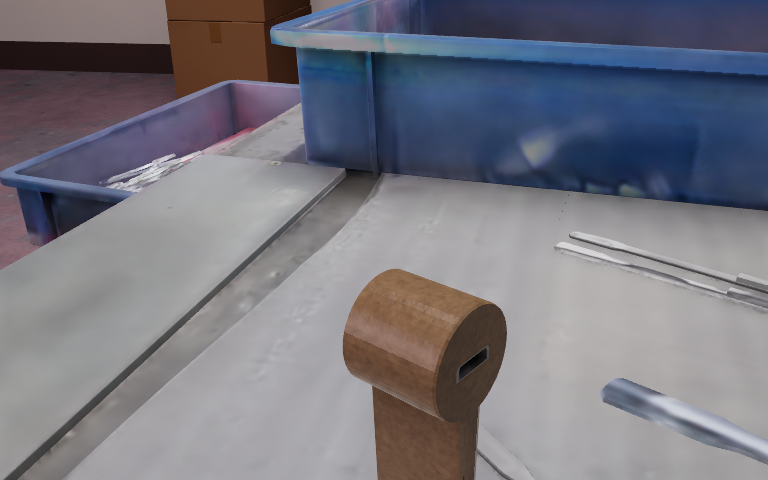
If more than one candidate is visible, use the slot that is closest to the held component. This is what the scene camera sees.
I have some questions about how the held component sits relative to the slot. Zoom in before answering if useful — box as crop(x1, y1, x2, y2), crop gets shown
crop(338, 50, 768, 480)
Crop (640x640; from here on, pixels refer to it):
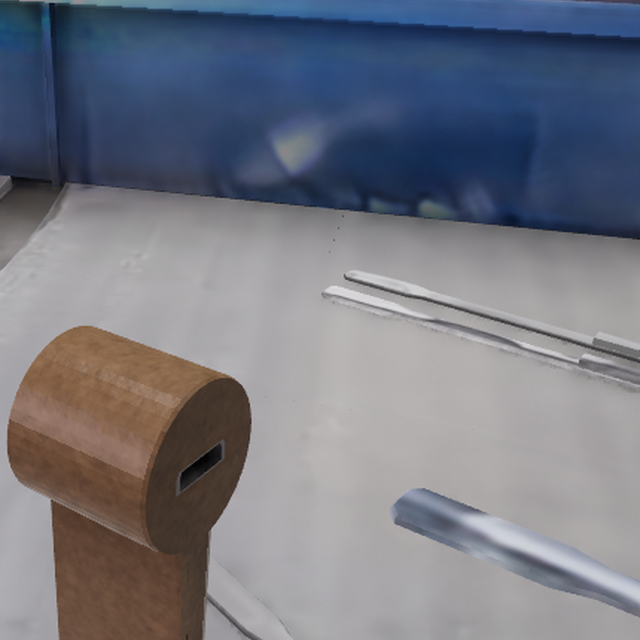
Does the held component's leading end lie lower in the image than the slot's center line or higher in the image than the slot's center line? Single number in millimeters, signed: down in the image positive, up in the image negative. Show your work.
Leading end at (398, 500), slot at (201, 466)
Gap along the axis ≈ 25.5 mm
Pushed straight in, it lands at (217, 428)
Its miss has a component of 41.6 px up in the image
Scale that way ≈ 7.67 px/mm
Offset = 41.6 / 7.67 = 5.4 mm
Answer: -5.4
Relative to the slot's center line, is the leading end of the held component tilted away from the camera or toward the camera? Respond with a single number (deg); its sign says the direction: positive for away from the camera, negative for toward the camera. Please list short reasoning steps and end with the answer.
If it were straight, the held component would be seen about 72° from end-on
It's seen about 73° from end-on
Its tail end leans 73 - 72 = 1° away from the camera, so its leading end points toward the camera
Answer: -1
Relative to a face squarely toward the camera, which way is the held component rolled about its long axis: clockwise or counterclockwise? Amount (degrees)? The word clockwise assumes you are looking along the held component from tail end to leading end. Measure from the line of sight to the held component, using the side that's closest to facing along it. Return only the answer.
counterclockwise, 34°
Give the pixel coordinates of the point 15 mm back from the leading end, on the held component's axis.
(526, 551)
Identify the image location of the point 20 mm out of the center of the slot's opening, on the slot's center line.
(339, 525)
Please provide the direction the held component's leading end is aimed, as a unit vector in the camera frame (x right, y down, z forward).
[-0.76, -0.26, 0.59]
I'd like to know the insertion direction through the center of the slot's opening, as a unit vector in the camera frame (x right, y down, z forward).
[-0.76, -0.26, 0.59]
